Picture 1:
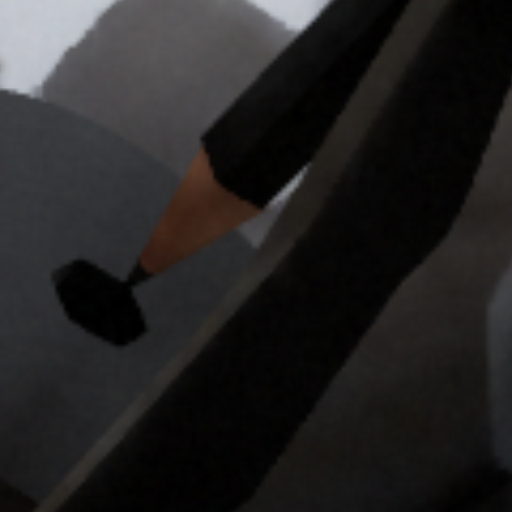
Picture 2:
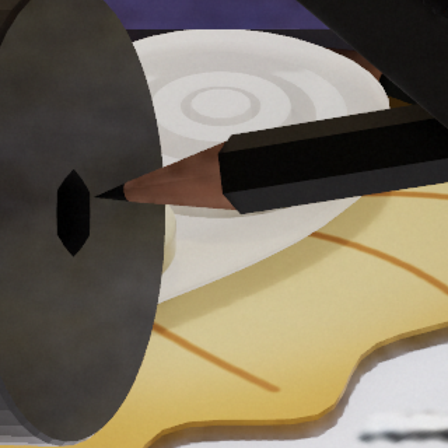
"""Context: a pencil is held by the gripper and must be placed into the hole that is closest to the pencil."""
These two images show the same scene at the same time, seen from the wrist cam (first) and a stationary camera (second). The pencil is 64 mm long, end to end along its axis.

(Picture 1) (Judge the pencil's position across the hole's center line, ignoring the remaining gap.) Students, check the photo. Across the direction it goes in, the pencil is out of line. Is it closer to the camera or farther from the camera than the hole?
Closer
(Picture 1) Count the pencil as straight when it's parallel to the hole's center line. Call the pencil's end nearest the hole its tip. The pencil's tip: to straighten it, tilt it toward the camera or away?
Toward, by 8°.
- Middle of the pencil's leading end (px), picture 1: (119, 294)
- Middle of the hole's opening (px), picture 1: (99, 302)
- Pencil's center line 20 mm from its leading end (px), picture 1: (278, 131)
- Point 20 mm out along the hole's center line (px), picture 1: (260, 119)
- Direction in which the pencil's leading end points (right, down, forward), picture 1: [-0.65, 0.66, 0.38]
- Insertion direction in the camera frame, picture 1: [-0.65, 0.72, 0.24]
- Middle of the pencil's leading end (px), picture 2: (93, 197)
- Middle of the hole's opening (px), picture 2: (73, 213)
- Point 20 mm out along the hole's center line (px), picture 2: (258, 212)
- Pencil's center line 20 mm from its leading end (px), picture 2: (272, 168)
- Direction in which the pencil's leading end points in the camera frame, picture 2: [-0.90, 0.13, 0.43]
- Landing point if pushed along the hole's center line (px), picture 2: (69, 197)
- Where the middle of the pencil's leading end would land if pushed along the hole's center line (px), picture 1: (98, 318)
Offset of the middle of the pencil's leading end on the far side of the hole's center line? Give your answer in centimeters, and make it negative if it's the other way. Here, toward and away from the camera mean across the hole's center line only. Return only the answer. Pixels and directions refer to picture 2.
-0.10
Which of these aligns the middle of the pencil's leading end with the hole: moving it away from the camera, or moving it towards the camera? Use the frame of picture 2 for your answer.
Away
